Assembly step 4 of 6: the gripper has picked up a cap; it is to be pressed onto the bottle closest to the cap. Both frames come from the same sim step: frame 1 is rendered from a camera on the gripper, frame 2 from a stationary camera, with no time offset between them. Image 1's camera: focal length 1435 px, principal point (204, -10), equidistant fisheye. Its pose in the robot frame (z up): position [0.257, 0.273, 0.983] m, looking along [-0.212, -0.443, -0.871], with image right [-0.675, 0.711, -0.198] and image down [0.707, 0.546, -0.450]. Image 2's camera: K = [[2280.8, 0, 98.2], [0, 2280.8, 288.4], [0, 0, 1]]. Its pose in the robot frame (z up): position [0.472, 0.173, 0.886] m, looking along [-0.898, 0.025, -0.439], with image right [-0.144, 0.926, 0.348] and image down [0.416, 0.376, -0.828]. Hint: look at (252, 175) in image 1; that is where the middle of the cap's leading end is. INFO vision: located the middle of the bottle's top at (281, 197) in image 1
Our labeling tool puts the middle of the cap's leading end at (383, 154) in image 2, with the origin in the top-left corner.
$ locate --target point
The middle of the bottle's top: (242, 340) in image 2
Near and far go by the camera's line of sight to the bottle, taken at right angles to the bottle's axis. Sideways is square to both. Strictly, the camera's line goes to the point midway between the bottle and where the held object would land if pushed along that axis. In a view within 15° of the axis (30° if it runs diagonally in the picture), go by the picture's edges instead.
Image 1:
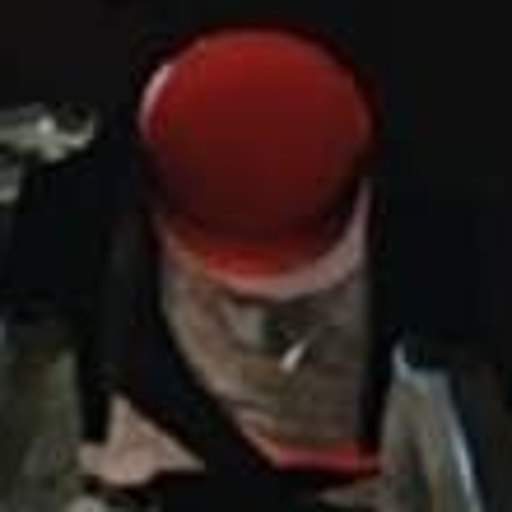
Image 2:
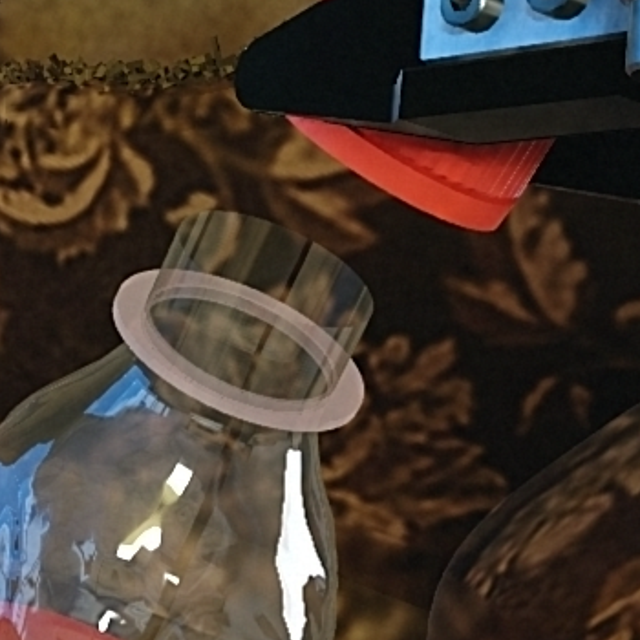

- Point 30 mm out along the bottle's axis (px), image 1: (250, 129)
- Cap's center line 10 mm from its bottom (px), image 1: (253, 150)
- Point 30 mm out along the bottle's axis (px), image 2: (339, 128)
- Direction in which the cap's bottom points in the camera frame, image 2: [-0.49, 0.81, 0.32]
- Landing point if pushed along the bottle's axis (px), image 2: (278, 375)
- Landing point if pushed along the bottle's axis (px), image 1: (284, 240)

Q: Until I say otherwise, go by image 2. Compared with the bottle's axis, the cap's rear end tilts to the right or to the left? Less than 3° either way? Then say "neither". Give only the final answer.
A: Right

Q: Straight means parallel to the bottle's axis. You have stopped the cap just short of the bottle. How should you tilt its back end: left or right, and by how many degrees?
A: Left, 7°

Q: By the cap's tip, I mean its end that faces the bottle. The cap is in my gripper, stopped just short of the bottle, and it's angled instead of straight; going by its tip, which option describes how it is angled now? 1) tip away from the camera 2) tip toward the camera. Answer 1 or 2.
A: 2

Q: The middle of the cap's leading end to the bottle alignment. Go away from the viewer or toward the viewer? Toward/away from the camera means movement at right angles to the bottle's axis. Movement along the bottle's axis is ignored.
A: Away

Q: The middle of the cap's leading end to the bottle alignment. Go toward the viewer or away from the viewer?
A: Away
